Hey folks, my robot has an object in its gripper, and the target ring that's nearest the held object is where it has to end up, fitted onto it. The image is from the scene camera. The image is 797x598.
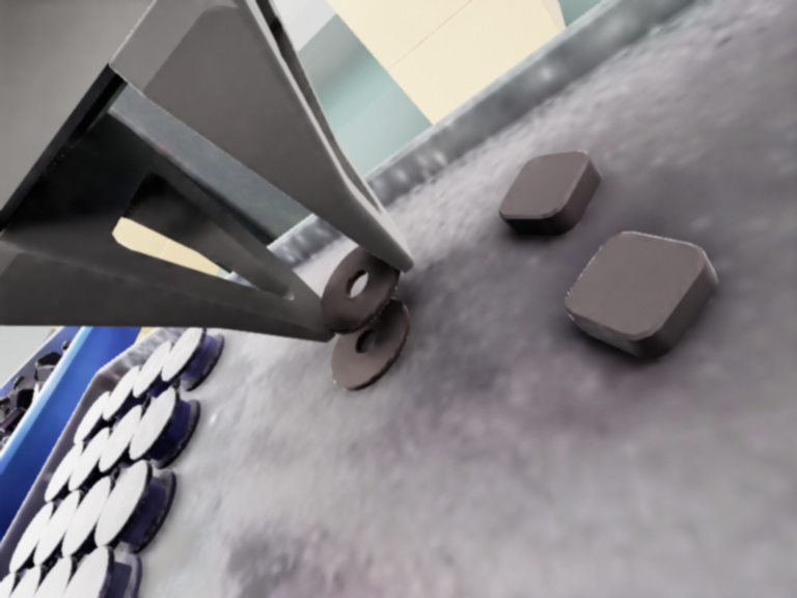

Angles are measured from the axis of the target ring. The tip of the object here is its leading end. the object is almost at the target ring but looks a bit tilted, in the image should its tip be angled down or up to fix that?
its tip should be angled down.

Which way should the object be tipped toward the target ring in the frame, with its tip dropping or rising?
dropping
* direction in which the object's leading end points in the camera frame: [0.64, 0.47, 0.60]
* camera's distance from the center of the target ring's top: 14.1 cm
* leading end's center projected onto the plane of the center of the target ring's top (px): (385, 306)

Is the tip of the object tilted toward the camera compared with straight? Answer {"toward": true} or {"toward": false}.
{"toward": false}
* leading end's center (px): (361, 287)
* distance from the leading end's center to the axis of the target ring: 11.5 mm
